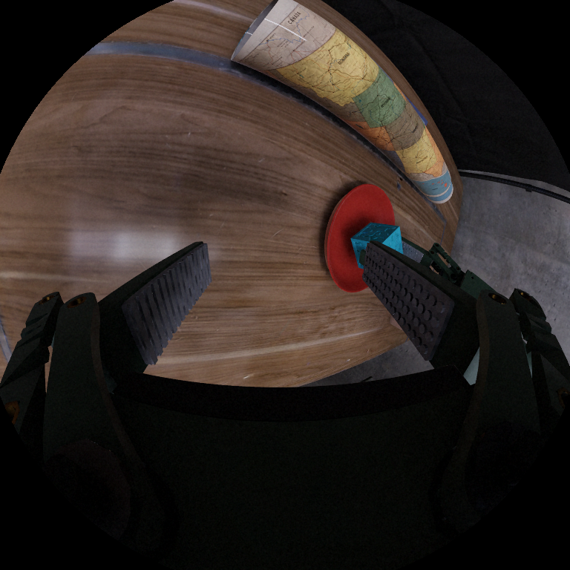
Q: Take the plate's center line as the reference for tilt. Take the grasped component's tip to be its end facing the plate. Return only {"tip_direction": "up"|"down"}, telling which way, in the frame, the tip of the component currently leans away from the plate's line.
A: {"tip_direction": "down"}
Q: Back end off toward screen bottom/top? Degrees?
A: Toward screen top, 4°
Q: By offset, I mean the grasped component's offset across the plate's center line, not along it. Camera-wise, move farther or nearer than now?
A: Farther
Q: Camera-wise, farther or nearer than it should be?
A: Nearer
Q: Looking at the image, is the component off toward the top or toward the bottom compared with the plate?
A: It's off toward the bottom of the image.
